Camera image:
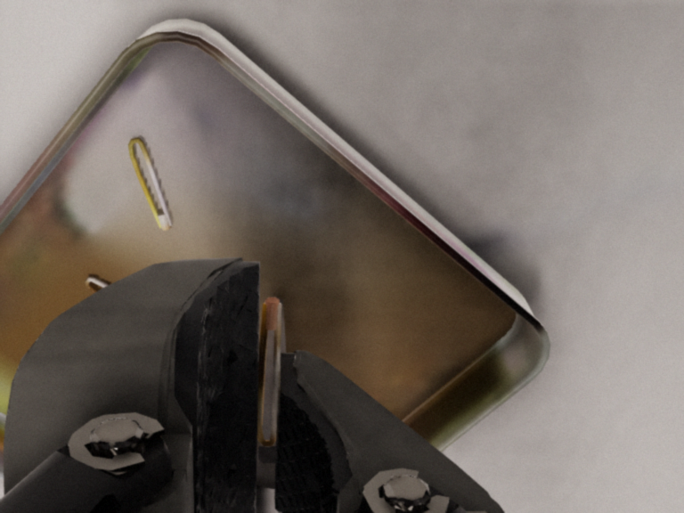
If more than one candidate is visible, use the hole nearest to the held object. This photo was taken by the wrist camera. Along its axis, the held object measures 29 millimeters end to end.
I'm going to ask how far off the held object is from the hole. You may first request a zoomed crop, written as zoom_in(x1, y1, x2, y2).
zoom_in(140, 270, 380, 510)
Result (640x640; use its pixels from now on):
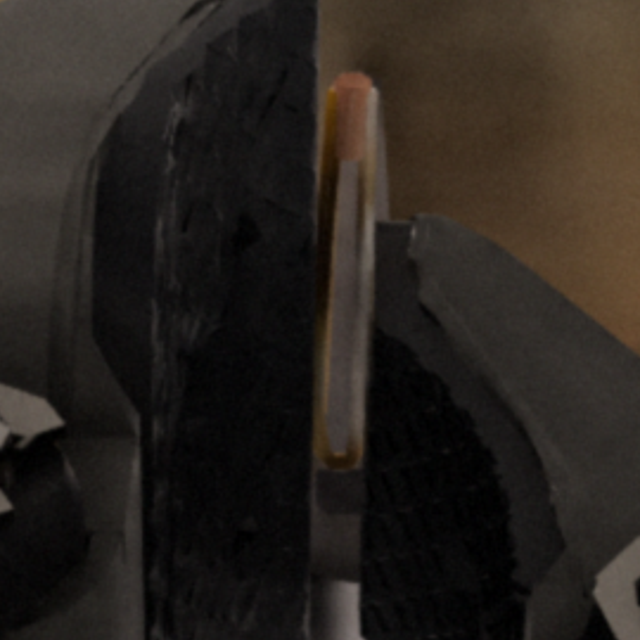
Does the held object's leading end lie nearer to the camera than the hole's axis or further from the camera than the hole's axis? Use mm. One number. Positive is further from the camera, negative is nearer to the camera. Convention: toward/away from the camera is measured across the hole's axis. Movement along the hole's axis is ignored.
2
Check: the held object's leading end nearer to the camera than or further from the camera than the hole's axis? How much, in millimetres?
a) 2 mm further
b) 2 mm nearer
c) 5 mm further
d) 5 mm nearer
a
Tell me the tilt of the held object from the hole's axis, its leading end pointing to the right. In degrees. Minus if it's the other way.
1
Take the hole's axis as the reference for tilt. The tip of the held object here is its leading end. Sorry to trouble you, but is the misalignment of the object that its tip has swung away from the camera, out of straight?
No
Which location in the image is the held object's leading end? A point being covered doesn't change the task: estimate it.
(337, 470)
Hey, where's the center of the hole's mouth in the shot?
(363, 491)
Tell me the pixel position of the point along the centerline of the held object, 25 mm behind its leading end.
(352, 136)
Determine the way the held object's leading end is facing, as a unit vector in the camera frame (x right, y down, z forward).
[-0.07, 0.92, 0.37]
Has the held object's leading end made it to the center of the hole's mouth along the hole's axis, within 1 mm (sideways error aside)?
Yes
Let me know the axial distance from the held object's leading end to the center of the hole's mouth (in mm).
0 mm
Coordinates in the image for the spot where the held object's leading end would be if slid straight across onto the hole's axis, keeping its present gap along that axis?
(364, 489)
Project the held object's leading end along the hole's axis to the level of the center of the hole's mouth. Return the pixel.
(337, 472)
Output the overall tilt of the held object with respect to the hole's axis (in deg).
8 degrees
